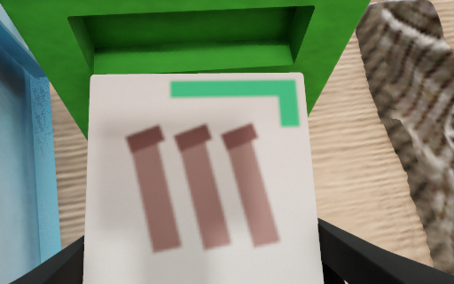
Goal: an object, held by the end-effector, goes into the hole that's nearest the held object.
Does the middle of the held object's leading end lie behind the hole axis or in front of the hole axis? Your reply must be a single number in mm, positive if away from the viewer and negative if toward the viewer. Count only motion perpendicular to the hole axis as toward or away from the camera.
14.3
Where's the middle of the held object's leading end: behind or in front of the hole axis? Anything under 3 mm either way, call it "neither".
Behind
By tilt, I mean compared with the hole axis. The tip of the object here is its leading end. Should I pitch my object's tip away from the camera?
Yes.
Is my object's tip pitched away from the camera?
No.
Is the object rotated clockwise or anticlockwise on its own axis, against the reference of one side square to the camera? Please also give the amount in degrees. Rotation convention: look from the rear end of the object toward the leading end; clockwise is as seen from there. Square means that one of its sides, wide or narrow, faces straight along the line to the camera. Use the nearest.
1° clockwise
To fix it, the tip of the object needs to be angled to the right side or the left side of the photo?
It needs to be angled to the left side.
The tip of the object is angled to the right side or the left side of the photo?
It is angled to the right side.
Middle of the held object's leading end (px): (199, 87)
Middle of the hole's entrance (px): (195, 43)
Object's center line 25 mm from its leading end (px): (201, 158)
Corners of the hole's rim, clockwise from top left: (66, 16), (315, 5), (293, 64), (92, 76)
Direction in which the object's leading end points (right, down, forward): [-0.05, -0.97, 0.23]
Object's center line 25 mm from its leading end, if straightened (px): (206, 153)
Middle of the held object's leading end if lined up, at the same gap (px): (197, 61)
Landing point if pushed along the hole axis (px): (197, 70)
